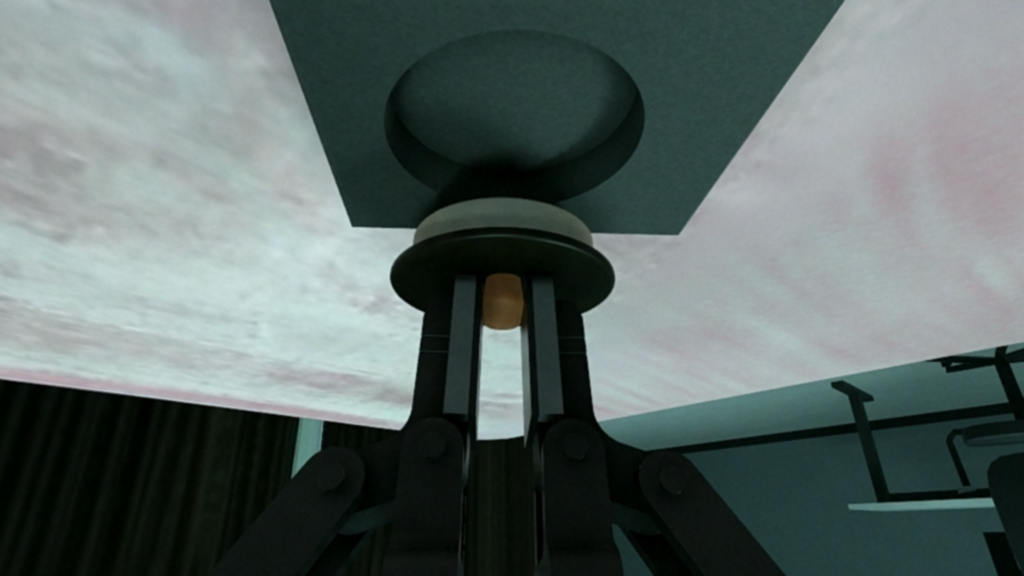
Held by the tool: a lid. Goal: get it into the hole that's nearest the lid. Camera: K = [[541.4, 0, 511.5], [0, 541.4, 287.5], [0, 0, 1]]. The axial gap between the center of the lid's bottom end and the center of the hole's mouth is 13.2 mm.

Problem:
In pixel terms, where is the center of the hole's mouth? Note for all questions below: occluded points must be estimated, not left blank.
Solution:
(514, 137)
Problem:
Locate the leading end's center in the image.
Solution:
(503, 245)
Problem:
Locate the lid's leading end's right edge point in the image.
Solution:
(591, 245)
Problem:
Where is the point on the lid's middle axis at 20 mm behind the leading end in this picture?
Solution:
(502, 312)
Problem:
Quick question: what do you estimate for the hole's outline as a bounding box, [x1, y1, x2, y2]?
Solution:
[384, 30, 644, 207]
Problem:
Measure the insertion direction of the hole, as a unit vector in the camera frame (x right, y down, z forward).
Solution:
[-0.02, -0.91, 0.42]
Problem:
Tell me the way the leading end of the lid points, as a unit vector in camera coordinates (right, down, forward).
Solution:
[0.00, -0.92, 0.40]
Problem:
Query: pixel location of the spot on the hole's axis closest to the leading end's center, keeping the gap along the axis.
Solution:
(515, 183)
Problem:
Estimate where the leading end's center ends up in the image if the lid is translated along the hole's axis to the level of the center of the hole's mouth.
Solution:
(502, 204)
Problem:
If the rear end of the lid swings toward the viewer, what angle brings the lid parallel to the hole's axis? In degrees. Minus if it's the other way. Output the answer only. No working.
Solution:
+1
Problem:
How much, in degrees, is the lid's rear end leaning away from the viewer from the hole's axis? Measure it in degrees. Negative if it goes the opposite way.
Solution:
+1
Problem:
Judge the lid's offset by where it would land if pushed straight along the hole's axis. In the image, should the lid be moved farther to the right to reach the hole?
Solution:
Yes
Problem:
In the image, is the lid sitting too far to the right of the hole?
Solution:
No
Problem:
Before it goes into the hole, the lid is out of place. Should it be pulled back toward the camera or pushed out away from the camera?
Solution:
Pulled back
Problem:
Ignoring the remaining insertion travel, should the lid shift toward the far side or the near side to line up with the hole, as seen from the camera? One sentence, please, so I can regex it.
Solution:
It should shift toward the near side.
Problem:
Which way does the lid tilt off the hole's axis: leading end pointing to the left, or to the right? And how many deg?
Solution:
Right, 1 degree
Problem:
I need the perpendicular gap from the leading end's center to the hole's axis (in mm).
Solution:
29 mm
